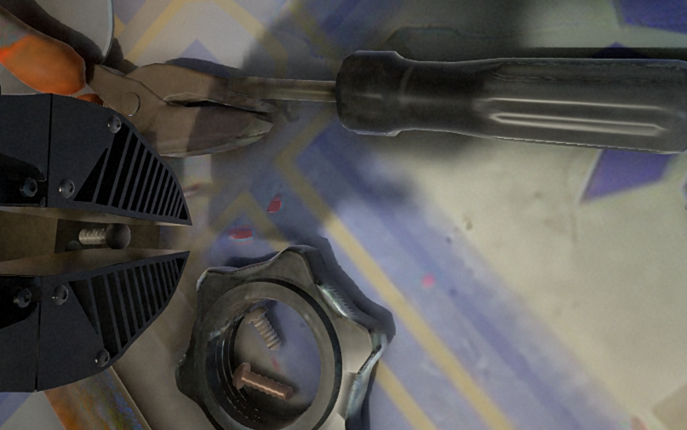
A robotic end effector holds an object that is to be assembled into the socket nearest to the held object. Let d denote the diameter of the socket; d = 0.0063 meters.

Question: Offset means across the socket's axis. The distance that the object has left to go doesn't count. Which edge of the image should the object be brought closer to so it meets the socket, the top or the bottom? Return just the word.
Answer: bottom
